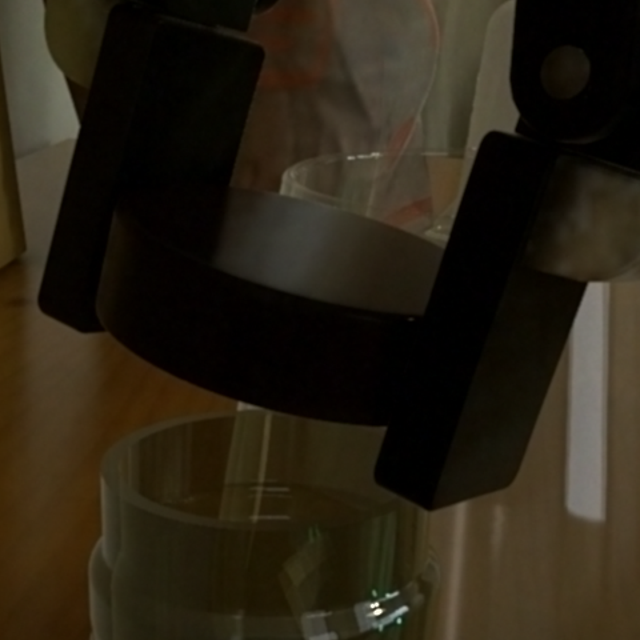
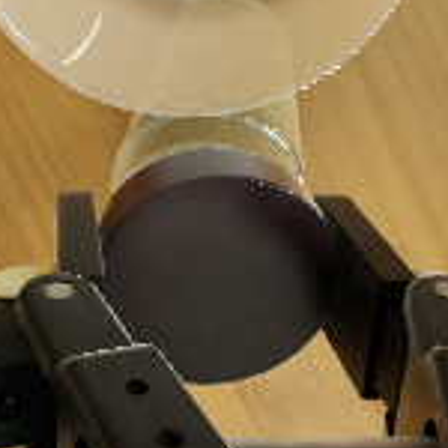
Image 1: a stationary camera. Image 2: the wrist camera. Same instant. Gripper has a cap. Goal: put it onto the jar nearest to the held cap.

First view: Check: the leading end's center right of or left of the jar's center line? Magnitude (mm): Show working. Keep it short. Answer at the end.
Leading end at (288, 344), jar at (268, 463)
Gap along the axis ≈ 13.9 mm
Pushed straight on, it lands at (286, 458)
Its miss has a component of 17.1 px right
Scale that way ≈ 8.56 px/mm
Offset = 17.1 / 8.56 = 2.0 mm
Answer: Right, 2.0 mm
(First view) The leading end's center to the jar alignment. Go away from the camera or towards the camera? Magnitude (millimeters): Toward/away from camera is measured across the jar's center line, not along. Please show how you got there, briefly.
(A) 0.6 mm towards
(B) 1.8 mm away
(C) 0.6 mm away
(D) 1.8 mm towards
The first view: leading end at (288, 344), jar at (268, 463)
The second view: leading end at (205, 252), jar at (204, 223)
Let g be the gap along the axis, d the offset away from the first view's camera, and s the offset to the right in the first view
s ≈ 2.0 mm
In the first view it looks 13.6 mm out along the axis: 0.93 g + 0.36 d = 13.6
In the second view it looks 5.6 mm out along the axis: 0.56 g - 0.67 d - 0.48 s = 5.6
Solving: g = 13.9 mm, d = 1.8 mm
Answer: D
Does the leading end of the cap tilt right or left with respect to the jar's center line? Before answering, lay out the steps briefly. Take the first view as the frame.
Leading end at (288, 344)
10 mm back along its center line: (309, 261)
If it were straight, that would be at (290, 258)
The difference has a component of 19.0 px right
At about 8.98 px/mm, that's 19.0 / 8.98 = 2.1 mm
Its back end leans asin(2.1 / 10) = 12° that way, so its leading end points left
Answer: Left
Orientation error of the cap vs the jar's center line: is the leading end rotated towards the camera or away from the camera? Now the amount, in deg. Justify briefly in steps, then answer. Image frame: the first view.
If it were straight, the cap would be seen about 74° from end-on
It's seen about 72° from end-on
Its back end leans 74 - 72 = 2° towards the camera, so its leading end points away from the camera
Answer: Away, 2°
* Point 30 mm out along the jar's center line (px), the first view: (273, 205)
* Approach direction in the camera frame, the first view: [-0.04, 0.94, 0.34]
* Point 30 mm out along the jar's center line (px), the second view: (197, 319)
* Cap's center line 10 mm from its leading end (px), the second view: (214, 282)
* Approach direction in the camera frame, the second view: [0.17, -0.49, 0.85]
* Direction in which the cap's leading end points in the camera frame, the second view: [-0.03, -0.42, 0.91]
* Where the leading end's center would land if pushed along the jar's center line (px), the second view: (208, 212)
